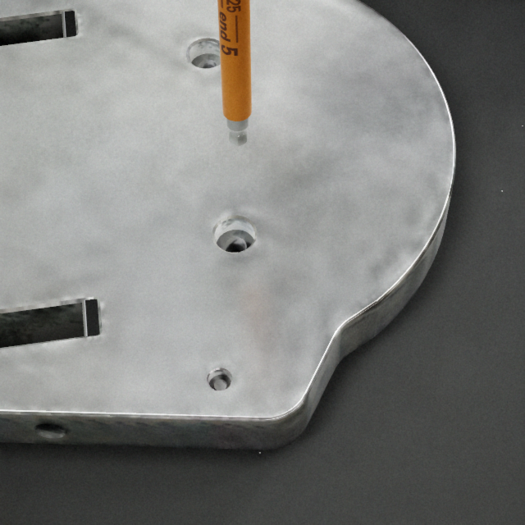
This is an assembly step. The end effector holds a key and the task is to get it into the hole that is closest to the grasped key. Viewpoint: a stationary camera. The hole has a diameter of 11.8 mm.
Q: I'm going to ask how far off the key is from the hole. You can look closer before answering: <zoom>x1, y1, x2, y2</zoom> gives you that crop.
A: <zoom>170, 50, 410, 290</zoom>
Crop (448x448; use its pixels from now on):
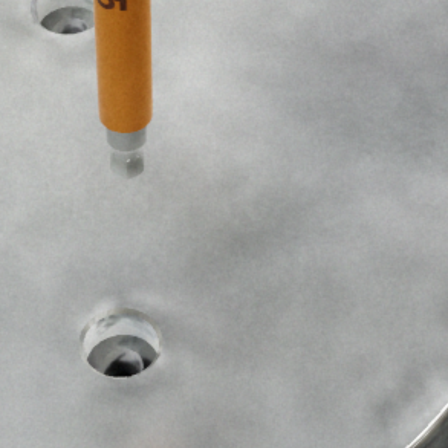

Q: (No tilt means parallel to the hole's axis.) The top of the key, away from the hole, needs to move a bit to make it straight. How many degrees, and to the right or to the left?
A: 2° to the left

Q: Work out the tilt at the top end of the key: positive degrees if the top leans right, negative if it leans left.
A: +2°

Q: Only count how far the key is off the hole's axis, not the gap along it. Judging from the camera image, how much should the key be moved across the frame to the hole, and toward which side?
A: 3 mm toward the left

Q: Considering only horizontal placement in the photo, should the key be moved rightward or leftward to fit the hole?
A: It should be moved leftward.

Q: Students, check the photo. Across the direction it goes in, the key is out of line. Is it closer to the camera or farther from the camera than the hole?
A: Farther

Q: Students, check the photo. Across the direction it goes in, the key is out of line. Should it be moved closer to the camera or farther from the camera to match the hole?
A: Closer

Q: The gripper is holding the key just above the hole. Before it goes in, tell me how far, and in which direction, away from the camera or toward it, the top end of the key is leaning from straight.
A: 5 degrees, away from the camera

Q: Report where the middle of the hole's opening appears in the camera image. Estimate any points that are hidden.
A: [120, 343]

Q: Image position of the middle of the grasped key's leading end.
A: [127, 169]

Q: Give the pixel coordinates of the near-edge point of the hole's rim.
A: [123, 375]

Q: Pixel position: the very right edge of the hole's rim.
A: [159, 339]

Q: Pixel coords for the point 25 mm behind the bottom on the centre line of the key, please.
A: [123, 43]

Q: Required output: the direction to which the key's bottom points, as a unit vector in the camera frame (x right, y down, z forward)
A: [0.00, 0.60, 0.80]

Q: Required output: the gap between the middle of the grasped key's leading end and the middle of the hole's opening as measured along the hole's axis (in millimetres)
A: 31 mm

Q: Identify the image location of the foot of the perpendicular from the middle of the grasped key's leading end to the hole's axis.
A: [109, 223]

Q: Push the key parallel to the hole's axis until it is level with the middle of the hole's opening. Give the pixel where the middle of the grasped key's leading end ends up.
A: [136, 291]
